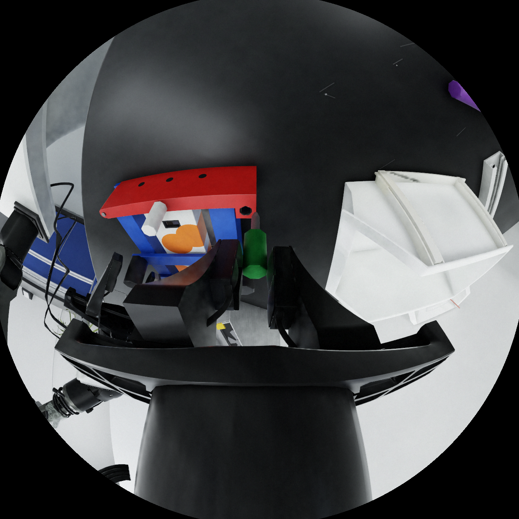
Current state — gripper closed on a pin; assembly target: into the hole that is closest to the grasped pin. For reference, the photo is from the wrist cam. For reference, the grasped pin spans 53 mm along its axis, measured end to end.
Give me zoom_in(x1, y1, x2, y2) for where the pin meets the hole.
zoom_in(200, 170, 300, 270)
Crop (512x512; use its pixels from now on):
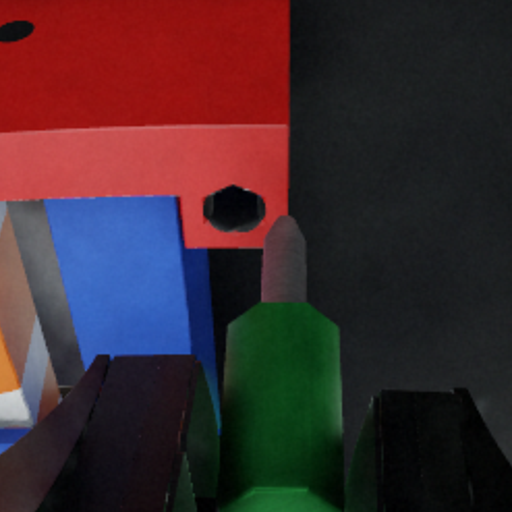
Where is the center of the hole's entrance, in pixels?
(234, 211)
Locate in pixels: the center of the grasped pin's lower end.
(284, 221)
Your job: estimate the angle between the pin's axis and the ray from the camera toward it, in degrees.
38 deg
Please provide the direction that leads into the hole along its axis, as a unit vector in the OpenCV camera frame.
[-0.01, -0.84, 0.54]
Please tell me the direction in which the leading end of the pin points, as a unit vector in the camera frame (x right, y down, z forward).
[0.00, -0.80, 0.60]
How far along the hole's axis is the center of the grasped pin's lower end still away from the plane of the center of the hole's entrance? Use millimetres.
2.6 mm
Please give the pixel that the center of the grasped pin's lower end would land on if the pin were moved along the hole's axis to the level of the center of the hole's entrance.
(285, 209)
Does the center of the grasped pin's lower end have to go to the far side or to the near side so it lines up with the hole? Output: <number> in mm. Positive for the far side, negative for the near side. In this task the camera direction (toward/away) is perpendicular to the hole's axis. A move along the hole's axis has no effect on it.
0.6
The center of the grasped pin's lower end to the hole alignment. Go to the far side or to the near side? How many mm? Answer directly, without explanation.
Far side, 0.6 mm
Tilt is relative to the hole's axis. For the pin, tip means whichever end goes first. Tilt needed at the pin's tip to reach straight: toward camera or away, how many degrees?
Toward, 5°
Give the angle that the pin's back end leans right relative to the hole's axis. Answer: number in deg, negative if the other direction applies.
-1
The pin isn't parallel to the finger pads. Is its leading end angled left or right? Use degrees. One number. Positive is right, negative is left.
0
